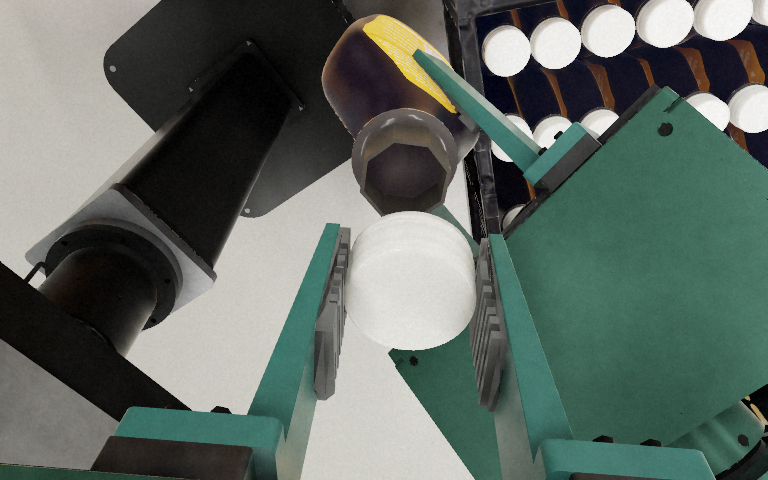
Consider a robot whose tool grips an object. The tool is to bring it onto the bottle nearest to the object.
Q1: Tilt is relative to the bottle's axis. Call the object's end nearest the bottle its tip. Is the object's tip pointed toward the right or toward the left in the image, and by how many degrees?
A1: Toward the right, 4°
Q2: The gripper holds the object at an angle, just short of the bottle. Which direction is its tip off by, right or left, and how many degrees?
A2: Right, 4 degrees
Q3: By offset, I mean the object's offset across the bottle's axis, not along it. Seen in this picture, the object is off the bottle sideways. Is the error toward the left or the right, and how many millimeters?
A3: Toward the right, 0.7 mm
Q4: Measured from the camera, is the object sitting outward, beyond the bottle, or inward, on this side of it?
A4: Outward
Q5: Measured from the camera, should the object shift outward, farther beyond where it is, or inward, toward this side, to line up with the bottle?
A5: Inward
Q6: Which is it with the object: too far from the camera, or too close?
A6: Too far from the camera, 12.0 mm.
